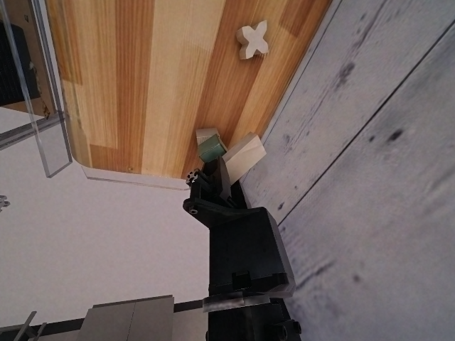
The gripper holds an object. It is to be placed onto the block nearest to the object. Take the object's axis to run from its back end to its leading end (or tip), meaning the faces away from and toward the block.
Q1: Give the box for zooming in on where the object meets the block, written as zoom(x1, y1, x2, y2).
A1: zoom(150, 130, 290, 270)
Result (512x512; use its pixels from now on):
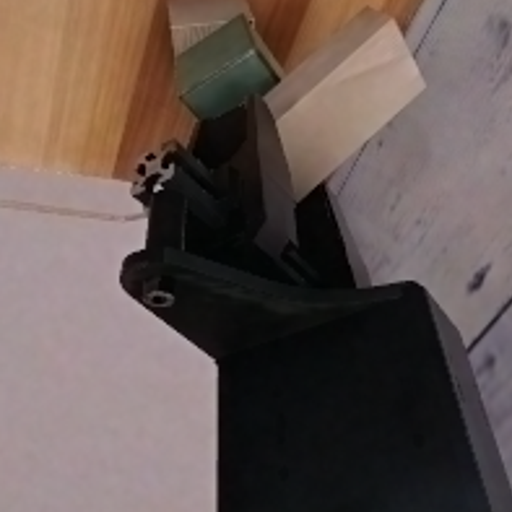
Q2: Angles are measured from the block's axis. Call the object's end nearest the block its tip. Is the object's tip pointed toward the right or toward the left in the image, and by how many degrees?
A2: Toward the left, 16°
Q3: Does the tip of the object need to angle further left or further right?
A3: Further right
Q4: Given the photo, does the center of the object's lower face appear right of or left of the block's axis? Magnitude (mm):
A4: Right, 9 mm
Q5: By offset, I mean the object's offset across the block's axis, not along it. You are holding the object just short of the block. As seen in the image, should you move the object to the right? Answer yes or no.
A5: No
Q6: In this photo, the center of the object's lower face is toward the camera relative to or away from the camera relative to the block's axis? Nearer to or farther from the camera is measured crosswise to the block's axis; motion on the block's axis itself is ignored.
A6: Away
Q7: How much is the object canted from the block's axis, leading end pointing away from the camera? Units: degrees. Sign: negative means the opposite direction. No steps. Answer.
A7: 1
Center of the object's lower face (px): [279, 133]
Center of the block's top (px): [241, 103]
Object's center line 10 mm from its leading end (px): [294, 148]
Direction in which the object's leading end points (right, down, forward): [-0.45, -0.46, 0.76]
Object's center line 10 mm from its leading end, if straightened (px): [286, 152]
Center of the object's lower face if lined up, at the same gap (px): [247, 124]
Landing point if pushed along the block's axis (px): [271, 112]
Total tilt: 16°
